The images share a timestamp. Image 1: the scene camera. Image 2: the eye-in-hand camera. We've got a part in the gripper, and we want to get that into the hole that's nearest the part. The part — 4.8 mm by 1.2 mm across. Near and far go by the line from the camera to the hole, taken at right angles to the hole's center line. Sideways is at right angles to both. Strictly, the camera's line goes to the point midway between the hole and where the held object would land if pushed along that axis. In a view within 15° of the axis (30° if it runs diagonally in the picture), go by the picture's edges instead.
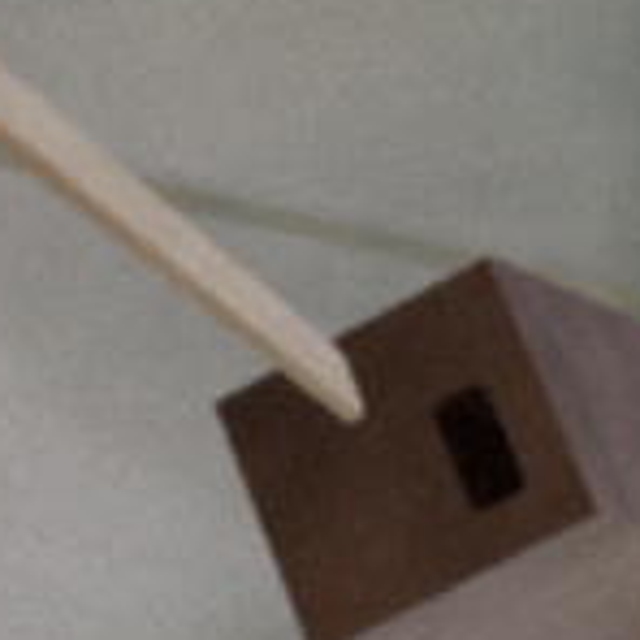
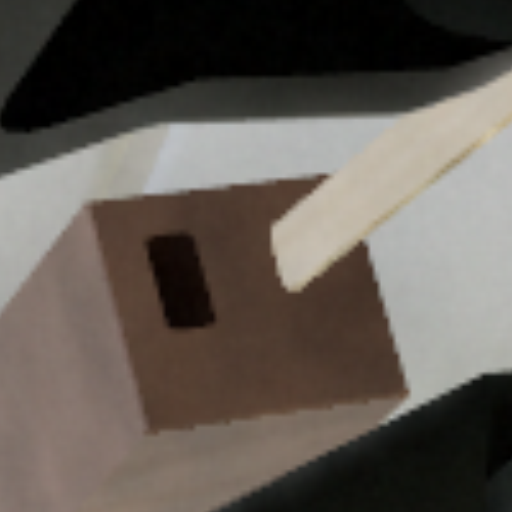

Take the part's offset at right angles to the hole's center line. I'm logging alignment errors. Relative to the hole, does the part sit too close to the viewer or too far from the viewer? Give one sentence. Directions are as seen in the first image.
It sits too far from the viewer.
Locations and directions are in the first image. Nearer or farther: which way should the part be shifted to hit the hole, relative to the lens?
Nearer
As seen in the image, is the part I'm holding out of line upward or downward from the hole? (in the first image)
upward
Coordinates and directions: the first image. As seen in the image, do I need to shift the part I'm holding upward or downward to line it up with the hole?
downward
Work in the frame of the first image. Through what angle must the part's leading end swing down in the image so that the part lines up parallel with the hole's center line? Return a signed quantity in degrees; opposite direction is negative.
-10.4
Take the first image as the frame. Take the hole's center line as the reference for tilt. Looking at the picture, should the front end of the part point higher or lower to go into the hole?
higher
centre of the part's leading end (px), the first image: x=345, y=387
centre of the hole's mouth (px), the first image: x=478, y=447
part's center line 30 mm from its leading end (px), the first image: x=129, y=212
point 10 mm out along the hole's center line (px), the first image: x=419, y=431
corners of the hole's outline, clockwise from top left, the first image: x=429, y=407, x=481, y=379, x=528, y=487, x=474, y=515
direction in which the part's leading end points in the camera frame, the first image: [0.31, 0.43, 0.85]
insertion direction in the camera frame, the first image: [0.34, 0.26, 0.90]
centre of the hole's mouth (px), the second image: x=180, y=281
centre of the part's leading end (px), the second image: x=284, y=258
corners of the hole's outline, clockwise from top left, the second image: x=143, y=237, x=192, y=231, x=217, y=325, x=168, y=331
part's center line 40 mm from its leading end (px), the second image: x=475, y=103
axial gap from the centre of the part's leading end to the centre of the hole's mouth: 0.0122 m
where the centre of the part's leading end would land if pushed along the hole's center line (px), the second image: x=225, y=326
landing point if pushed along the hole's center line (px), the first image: x=421, y=409
